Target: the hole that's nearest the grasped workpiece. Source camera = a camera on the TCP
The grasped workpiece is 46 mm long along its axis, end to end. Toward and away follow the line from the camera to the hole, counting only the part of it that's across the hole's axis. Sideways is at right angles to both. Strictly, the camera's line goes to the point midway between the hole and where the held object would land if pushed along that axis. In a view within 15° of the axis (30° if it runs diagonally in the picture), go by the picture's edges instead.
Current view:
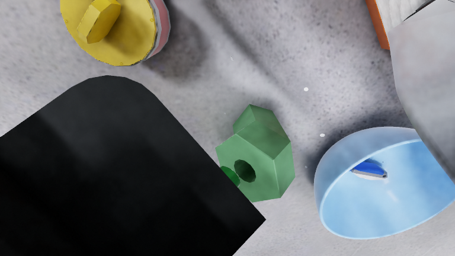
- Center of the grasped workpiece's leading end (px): (230, 175)
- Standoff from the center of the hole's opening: 18.4 mm
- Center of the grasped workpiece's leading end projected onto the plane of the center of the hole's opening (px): (246, 160)
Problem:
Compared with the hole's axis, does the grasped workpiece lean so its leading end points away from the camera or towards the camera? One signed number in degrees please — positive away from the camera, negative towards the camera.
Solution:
-6
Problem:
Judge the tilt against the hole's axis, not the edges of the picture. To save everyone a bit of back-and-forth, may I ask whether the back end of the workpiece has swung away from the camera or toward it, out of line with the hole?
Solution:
Away
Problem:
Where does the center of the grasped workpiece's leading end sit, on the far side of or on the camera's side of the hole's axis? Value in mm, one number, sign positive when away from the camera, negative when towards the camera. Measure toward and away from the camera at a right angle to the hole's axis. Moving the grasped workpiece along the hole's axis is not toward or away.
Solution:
-10.6
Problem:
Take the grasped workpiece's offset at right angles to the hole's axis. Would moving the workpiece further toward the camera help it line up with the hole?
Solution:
No
